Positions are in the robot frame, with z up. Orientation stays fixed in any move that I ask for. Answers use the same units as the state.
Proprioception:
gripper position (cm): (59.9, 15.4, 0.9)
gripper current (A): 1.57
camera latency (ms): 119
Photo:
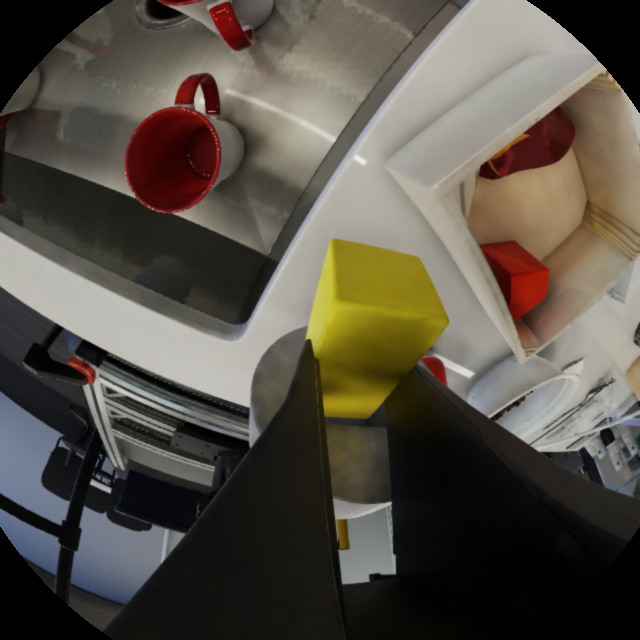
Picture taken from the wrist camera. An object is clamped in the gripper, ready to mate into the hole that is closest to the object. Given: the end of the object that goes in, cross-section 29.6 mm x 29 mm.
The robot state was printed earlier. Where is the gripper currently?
(59.9, 15.4, 0.9)
